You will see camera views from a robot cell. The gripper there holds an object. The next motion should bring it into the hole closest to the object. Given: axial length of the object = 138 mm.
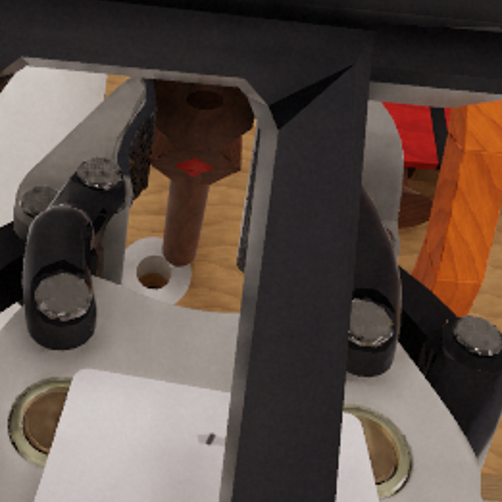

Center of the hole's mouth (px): (154, 272)
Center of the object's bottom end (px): (178, 253)
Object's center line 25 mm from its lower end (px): (183, 223)
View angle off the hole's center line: 24°
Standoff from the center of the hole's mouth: 6 mm
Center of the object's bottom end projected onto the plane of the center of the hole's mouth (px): (177, 261)
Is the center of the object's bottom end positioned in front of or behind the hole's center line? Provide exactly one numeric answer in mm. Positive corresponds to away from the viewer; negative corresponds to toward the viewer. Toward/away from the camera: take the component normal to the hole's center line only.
5
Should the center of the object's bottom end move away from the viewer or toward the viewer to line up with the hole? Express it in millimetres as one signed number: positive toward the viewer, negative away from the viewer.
5
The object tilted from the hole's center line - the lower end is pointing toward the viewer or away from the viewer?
Away
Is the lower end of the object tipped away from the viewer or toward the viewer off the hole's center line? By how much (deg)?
5° away
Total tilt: 5°
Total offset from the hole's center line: 8 mm
